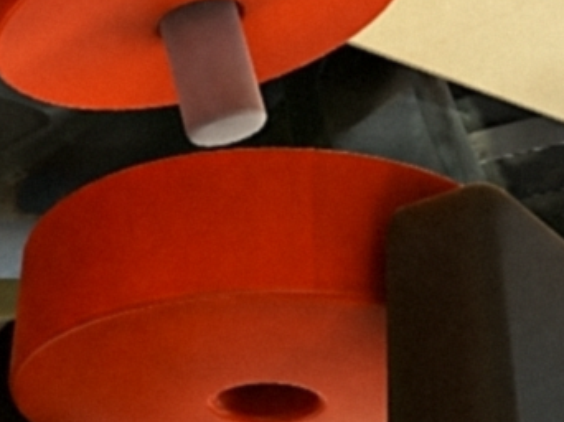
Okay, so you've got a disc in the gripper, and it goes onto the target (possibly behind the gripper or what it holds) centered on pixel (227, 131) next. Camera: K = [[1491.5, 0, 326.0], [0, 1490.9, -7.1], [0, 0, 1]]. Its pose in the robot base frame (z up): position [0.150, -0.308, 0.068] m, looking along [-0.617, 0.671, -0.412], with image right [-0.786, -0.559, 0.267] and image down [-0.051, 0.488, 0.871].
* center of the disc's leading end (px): (275, 267)
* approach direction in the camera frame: [-0.27, -0.87, 0.41]
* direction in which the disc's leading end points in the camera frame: [-0.01, -0.82, 0.58]
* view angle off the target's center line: 70 deg
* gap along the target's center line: 14.6 mm
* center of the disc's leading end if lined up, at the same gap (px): (271, 298)
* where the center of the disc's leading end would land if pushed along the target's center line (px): (228, 91)
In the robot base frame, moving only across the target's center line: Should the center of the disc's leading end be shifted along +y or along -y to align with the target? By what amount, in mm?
7.4 mm +y
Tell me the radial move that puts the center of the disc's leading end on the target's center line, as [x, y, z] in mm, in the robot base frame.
[-4.5, 7.4, 0.0]
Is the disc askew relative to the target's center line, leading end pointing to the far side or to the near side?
far side
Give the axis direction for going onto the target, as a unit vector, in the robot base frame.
[0.00, 0.00, -1.00]
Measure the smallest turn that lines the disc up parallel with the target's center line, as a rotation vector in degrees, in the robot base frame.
[0, -18, 0]
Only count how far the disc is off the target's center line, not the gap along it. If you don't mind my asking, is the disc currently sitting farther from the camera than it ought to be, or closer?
closer
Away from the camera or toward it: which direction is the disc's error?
Toward the camera.
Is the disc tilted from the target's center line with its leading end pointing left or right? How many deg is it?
14 deg right
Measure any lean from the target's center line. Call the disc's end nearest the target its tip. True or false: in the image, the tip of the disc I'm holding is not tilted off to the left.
True
